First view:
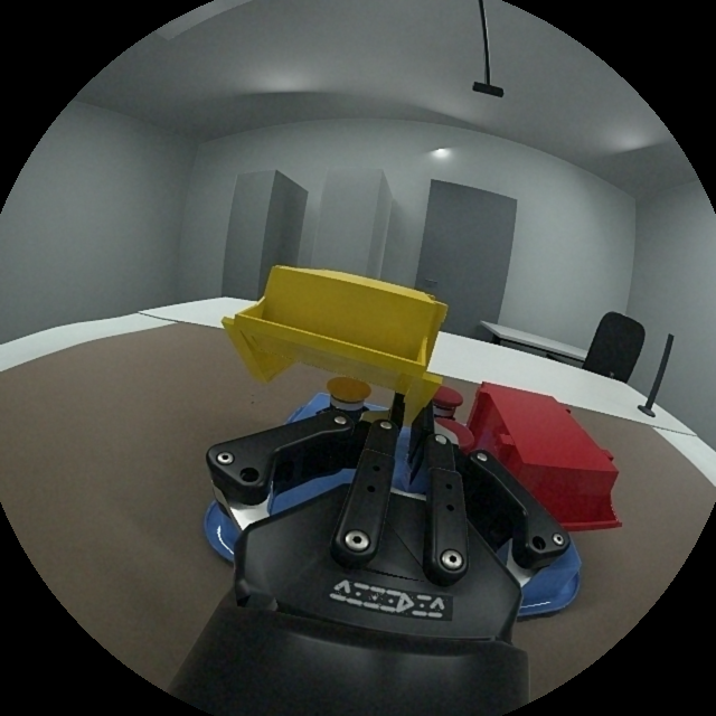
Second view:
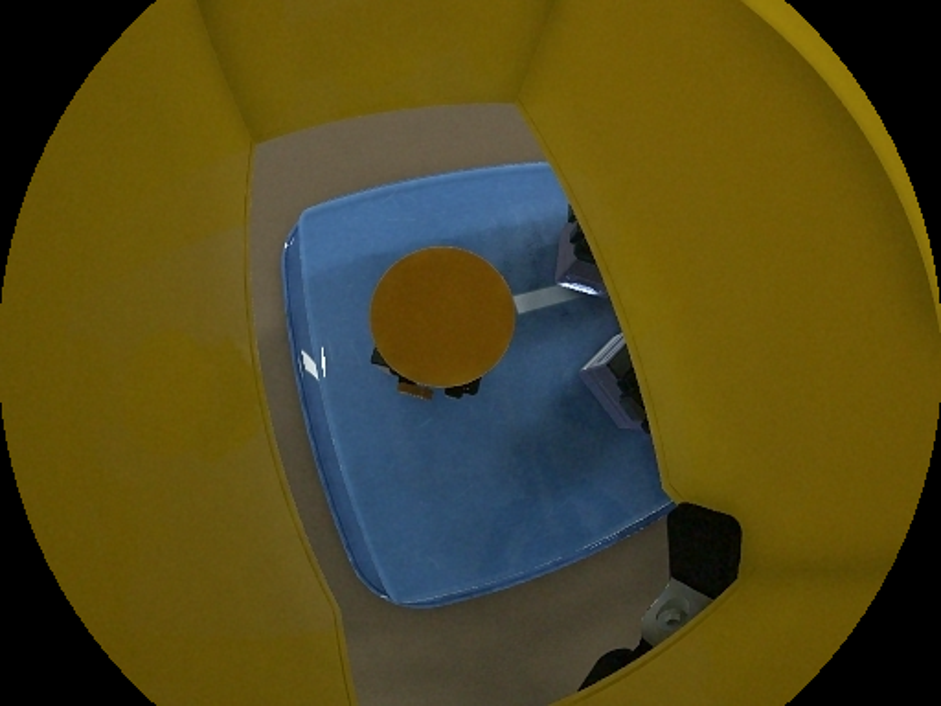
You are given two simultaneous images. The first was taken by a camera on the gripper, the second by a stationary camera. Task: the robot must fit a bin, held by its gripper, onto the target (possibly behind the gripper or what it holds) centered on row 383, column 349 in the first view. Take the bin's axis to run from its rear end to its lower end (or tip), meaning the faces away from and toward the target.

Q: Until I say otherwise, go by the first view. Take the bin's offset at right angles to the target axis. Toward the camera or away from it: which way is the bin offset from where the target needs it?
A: Away
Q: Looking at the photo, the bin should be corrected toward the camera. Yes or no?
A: Yes
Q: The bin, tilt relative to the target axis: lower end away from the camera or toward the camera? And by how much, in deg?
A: 1 deg away
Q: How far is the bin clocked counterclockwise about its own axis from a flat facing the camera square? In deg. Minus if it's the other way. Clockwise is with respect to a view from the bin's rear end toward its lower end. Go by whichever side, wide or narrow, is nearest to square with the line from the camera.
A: -8
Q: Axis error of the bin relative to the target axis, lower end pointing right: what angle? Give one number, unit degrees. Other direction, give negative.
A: -4
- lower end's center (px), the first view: [351, 368]
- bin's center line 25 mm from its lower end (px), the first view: [357, 341]
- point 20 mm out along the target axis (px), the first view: [352, 362]
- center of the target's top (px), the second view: [442, 309]
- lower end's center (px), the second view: [432, 270]
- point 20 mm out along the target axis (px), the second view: [444, 279]
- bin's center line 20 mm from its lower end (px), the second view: [439, 223]
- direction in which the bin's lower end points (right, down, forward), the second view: [-0.17, 0.18, 0.97]
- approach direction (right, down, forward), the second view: [-0.10, 0.17, 0.98]
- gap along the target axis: 12 mm
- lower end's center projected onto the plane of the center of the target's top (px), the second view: [432, 289]
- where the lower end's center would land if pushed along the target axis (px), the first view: [349, 381]
